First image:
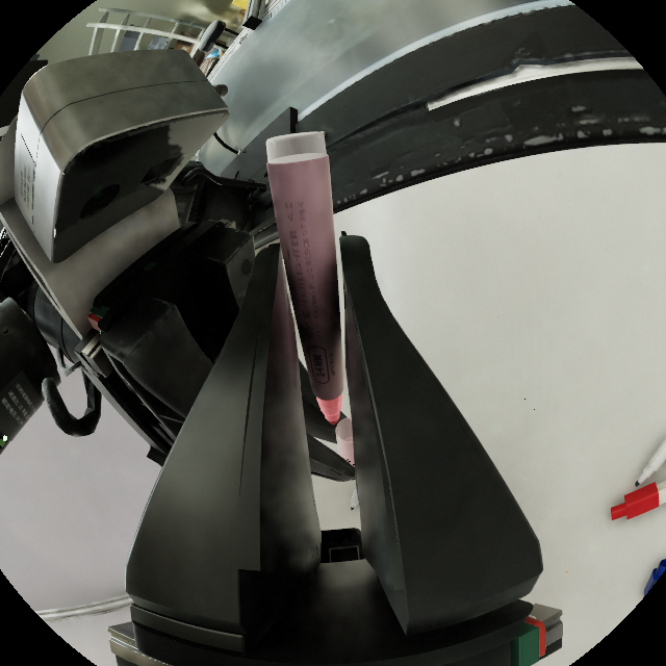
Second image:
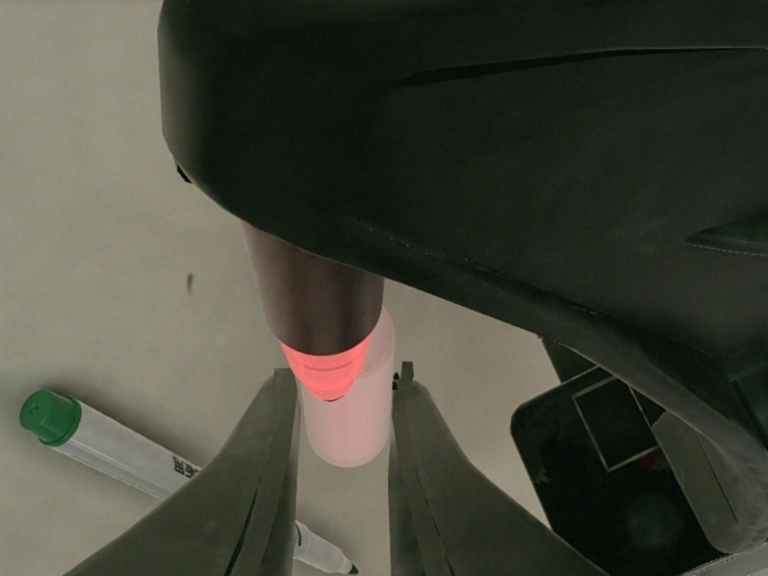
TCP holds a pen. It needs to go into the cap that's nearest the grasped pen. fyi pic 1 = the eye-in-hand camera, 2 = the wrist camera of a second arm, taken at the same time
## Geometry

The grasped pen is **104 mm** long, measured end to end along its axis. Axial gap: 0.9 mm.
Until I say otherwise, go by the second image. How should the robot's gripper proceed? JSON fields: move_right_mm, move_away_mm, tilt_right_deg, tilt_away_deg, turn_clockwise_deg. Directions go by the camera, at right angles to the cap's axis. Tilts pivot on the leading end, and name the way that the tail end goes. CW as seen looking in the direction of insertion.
{"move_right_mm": 1.9, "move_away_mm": 7.8, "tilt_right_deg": 0, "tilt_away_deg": 0, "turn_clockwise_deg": 0}
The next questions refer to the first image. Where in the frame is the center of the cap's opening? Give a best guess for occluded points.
(350, 430)
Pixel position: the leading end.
(333, 422)
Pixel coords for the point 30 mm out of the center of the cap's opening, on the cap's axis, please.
(348, 390)
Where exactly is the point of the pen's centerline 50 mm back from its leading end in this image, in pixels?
(320, 340)
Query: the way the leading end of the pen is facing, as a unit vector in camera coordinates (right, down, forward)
[0.07, 0.72, 0.69]
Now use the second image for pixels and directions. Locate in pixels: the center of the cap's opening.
(344, 335)
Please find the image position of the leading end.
(332, 393)
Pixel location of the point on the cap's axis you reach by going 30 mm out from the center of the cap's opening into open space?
(340, 214)
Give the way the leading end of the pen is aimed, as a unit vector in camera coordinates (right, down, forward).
[-0.03, 0.43, 0.90]
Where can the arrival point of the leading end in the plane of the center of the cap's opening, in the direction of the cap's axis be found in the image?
(332, 395)
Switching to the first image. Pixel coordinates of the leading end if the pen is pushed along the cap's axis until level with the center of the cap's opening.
(333, 423)
